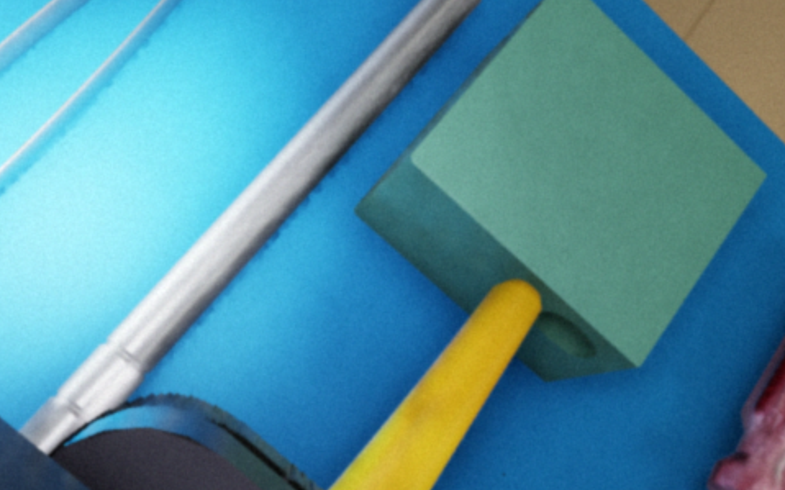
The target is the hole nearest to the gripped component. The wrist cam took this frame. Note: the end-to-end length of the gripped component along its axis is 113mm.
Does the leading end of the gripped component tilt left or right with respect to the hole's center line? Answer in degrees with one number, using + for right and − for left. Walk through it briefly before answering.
Leading end at (524, 290)
30 mm back along its center line: (398, 458)
If it were straight, that would be at (398, 459)
The difference has a component of 0.0 px right
At about 7.65 px/mm, that's 0.0 / 7.65 = 0.0 mm
Its back end leans asin(0.0 / 30) = 0° that way
So: 0
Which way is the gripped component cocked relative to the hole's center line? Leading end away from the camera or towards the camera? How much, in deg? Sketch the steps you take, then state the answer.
Leading end at (524, 290)
30 mm back along its center line: (398, 458)
If it were straight, that would be at (398, 459)
The difference has a component of 0.8 px towards the camera
At about 1.41 px/mm, that's 0.8 / 1.41 = 0.6 mm
Its back end leans asin(0.6 / 30) = 1° that way, so its leading end points away from the camera
So: 1 degree away
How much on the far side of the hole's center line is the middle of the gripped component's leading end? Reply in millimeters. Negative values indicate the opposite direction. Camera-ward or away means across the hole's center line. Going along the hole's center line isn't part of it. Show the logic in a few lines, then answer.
Leading end at (524, 290), hole at (564, 334)
Gap along the axis ≈ 1.1 mm
Pushed straight in, it lands at (528, 284)
Its miss has a component of 19.6 px towards the camera
Scale that way ≈ 2.64 px/mm
Offset = 19.6 / 2.64 = 7.4 mm
So: -7.4
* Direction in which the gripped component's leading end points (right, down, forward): [0.57, -0.73, 0.37]
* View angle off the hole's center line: 68 degrees
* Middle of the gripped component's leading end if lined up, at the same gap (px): (560, 340)
